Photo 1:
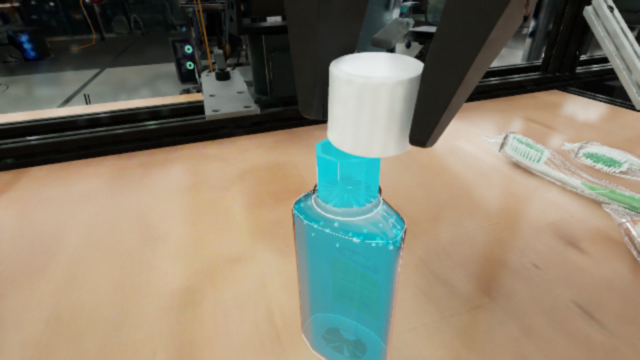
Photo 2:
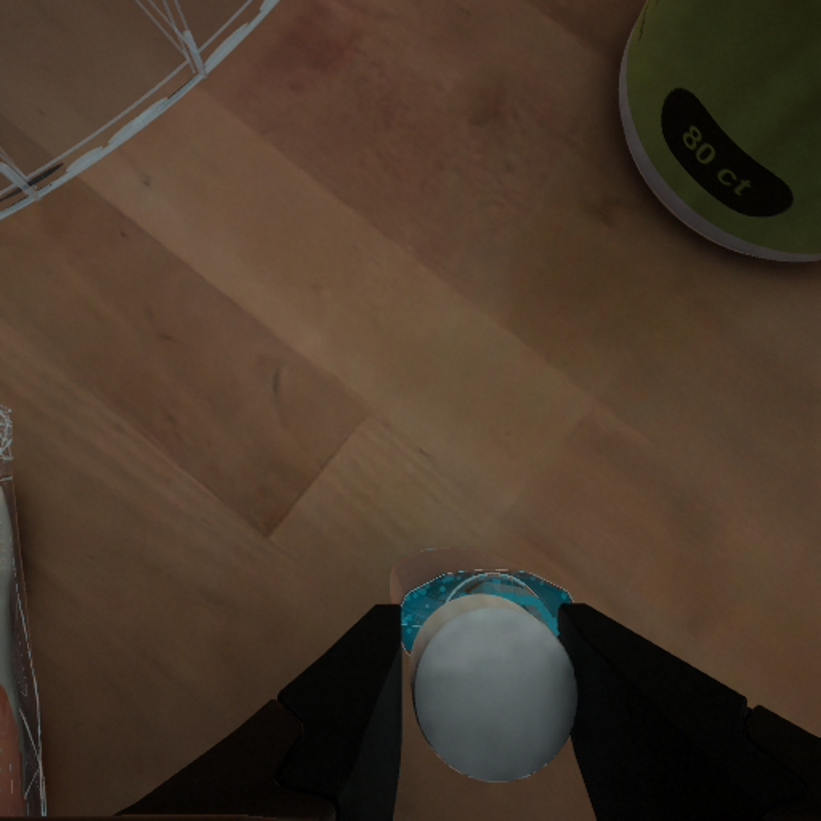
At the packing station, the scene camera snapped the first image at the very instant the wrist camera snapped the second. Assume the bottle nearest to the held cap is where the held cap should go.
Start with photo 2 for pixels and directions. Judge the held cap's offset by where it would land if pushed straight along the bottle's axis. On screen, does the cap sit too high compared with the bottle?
No
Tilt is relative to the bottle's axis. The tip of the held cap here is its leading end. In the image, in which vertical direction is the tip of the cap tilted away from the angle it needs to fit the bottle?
Down
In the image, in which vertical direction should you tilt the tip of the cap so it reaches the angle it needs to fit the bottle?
Up
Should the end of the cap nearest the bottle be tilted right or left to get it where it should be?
left
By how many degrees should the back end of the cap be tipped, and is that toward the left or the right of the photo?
3°, toward the right.
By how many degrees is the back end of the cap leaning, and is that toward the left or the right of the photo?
3°, toward the left.
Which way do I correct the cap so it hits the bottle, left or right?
right
